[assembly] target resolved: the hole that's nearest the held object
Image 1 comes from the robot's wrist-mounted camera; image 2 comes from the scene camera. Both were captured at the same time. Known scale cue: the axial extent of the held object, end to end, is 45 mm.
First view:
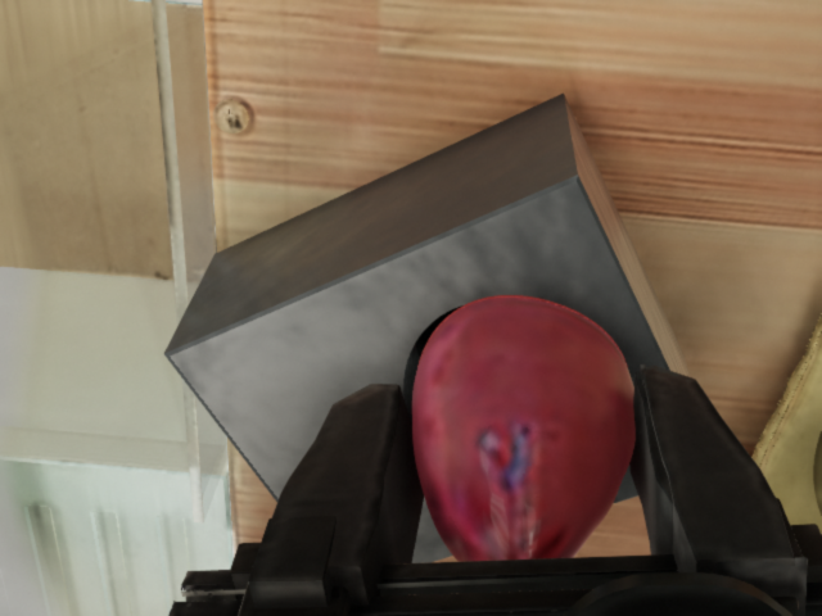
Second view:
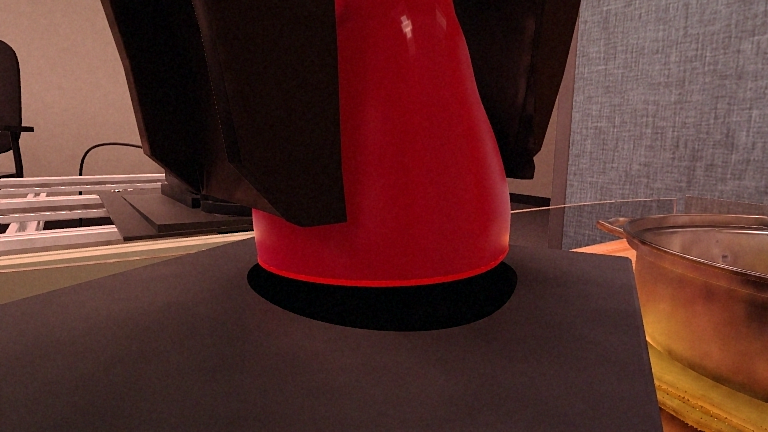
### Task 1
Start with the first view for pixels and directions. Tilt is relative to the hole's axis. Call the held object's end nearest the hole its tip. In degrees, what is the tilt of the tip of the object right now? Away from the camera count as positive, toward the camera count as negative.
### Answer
+4°

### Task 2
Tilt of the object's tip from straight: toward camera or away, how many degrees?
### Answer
Away, 4°

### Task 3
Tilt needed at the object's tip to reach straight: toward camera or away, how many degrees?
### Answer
Toward, 4°

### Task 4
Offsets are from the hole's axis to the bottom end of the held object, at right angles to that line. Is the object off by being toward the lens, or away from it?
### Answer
Toward the lens, 2.3 mm.

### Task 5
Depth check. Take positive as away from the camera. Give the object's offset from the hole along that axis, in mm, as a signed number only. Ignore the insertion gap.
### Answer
-2.3

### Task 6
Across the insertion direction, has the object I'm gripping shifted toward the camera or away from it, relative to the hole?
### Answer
It has shifted toward the camera.

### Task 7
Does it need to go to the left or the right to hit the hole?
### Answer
left
